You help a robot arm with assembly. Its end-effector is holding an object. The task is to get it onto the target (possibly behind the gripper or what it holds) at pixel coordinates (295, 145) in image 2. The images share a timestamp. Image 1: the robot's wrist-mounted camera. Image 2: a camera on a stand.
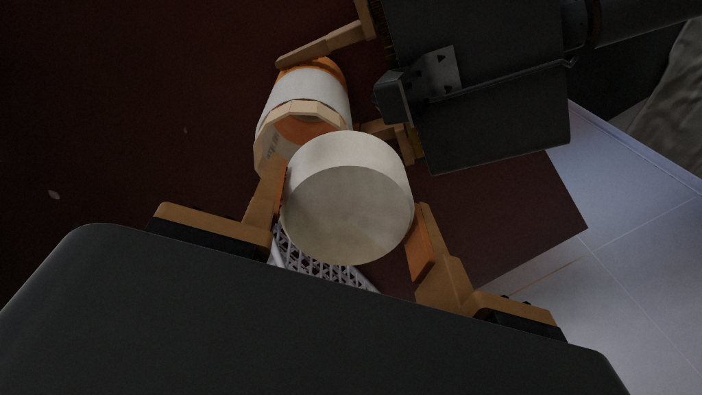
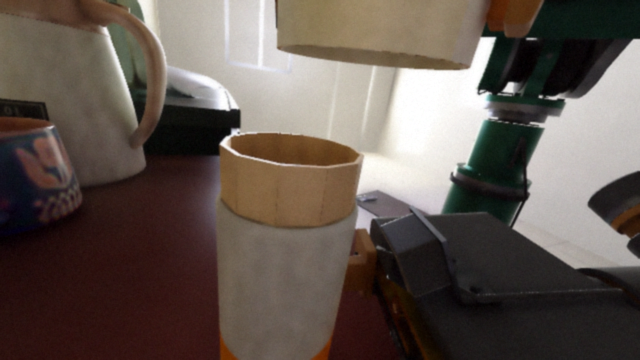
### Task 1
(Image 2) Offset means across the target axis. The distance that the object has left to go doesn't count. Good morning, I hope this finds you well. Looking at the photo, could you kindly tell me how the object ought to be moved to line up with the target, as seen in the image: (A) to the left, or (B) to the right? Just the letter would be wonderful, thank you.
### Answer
A
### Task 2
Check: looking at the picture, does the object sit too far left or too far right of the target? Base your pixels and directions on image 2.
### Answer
Too far right
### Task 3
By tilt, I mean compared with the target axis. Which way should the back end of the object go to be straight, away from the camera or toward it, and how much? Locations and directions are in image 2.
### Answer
Away from the camera, 5 degrees.
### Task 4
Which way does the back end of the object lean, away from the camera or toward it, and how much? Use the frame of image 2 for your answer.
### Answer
Toward the camera, 5 degrees.
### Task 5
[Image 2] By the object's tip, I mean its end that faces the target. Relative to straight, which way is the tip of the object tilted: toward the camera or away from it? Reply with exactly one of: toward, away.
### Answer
away
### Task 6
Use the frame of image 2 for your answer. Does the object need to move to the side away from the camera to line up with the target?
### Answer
Yes
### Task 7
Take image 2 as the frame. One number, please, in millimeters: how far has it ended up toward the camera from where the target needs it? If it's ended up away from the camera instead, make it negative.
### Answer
+4.1 mm
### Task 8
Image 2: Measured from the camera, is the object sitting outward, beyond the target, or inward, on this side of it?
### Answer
Inward
